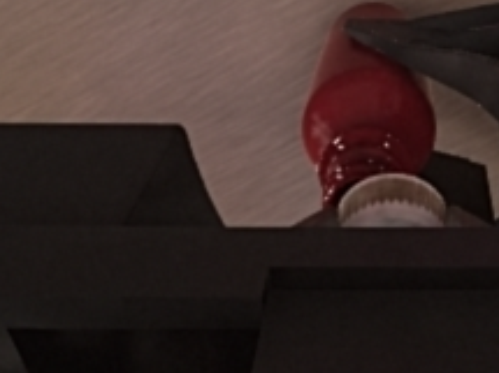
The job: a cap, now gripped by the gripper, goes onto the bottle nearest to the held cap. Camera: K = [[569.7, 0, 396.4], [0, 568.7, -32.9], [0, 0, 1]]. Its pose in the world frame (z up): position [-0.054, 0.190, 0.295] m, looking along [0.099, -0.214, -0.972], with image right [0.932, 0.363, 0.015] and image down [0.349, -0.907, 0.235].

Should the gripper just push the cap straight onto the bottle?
No. Swing the cap's rear end 5° to the near side, pivoting on its leading end. Shift the cap 8.2 mm left and 11.9 mm to the far side. Then slide it straight on.
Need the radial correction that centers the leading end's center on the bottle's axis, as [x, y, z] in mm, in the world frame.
[-3.8, -13.9, 0.0]
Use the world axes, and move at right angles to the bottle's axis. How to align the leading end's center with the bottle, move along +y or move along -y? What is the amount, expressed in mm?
-y, 13.9 mm
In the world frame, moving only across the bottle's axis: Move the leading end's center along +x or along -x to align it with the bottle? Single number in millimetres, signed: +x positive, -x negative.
-3.8
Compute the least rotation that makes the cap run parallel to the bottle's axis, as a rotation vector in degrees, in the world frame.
[-5, -2, 0]
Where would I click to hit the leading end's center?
(392, 218)
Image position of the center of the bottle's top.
(364, 209)
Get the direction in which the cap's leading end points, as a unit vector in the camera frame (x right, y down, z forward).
[-0.02, -0.32, 0.95]
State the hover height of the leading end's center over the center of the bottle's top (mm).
19.5 mm
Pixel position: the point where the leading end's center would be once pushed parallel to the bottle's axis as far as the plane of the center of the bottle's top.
(391, 176)
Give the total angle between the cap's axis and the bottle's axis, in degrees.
5°
